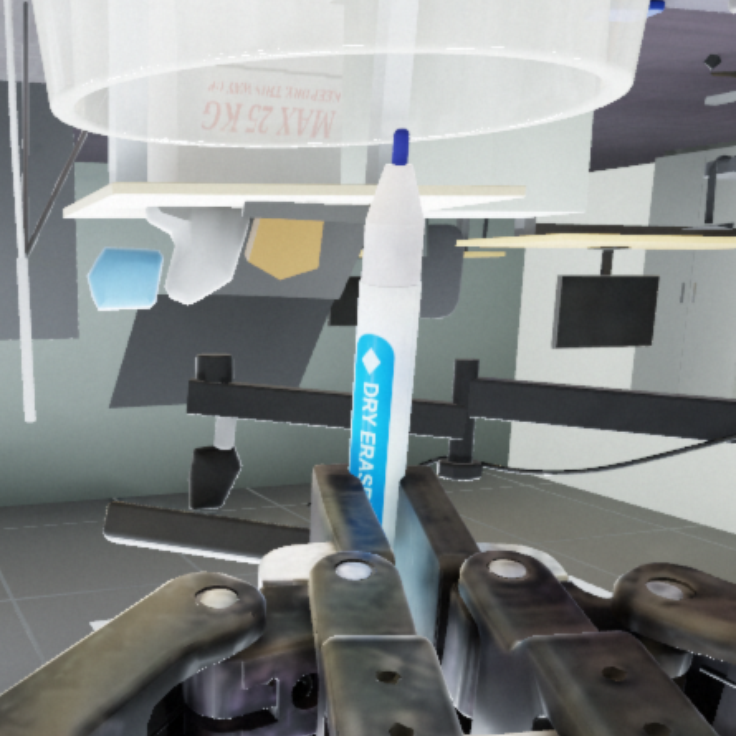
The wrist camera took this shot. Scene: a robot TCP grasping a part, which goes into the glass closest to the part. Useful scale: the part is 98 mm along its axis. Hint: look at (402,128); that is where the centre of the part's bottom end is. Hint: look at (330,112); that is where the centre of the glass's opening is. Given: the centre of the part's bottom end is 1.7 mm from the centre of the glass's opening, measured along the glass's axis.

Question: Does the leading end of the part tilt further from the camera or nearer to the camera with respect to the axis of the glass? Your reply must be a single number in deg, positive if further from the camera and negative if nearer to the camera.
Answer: -11.3

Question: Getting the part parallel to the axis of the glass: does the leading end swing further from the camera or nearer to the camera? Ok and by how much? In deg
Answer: 11.3° further

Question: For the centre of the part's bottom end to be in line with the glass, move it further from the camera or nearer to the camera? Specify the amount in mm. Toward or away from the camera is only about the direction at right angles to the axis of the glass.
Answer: 5.9 mm nearer

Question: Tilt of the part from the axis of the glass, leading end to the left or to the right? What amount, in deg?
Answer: 2.3° right

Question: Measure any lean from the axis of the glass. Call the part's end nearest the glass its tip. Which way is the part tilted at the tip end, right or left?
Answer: Right

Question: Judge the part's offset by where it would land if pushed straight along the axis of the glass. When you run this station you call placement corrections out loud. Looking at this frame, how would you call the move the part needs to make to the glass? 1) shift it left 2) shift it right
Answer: 1

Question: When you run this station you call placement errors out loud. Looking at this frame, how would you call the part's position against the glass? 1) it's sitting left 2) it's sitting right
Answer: 2
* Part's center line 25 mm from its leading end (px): (389,299)
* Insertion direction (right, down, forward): [-0.02, -0.97, -0.25]
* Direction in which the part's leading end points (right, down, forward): [-0.01, -0.90, -0.44]
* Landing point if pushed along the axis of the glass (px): (402,115)
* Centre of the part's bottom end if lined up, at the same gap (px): (330,125)
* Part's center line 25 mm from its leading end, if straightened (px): (397,304)
